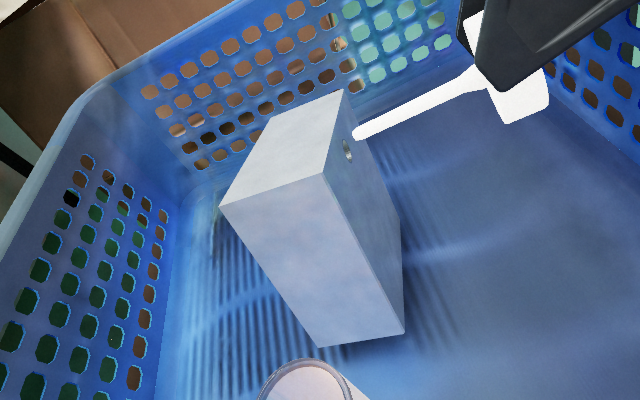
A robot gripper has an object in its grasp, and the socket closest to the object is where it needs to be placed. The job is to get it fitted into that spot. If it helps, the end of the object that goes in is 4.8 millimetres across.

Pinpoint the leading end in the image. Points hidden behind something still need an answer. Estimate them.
(354, 136)
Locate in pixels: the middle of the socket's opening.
(347, 151)
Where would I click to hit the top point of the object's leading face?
(351, 130)
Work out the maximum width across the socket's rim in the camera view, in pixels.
23
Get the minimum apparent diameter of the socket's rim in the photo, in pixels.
6
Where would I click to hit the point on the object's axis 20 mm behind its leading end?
(407, 110)
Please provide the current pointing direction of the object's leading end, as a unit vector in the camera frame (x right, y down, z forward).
[-0.84, 0.36, 0.40]
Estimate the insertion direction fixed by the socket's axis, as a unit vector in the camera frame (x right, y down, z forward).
[-0.90, 0.28, 0.34]
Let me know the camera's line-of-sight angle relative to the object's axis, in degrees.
75
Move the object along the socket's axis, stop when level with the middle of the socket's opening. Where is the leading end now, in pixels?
(341, 140)
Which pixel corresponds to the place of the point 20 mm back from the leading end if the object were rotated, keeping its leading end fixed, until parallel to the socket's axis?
(410, 116)
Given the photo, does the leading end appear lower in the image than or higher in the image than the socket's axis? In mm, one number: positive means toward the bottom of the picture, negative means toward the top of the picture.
-4.1
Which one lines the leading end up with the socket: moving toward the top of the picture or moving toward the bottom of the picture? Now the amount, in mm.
4.1 mm down
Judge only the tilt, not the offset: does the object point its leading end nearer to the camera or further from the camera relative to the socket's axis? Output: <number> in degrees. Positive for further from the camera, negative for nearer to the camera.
3
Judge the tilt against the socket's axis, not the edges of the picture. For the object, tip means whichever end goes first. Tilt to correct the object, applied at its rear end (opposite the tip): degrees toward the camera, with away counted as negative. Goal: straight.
-3°
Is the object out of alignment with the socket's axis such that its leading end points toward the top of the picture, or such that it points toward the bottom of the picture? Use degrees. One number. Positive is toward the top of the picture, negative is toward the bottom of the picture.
-6
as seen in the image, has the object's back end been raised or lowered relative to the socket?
it's been raised.
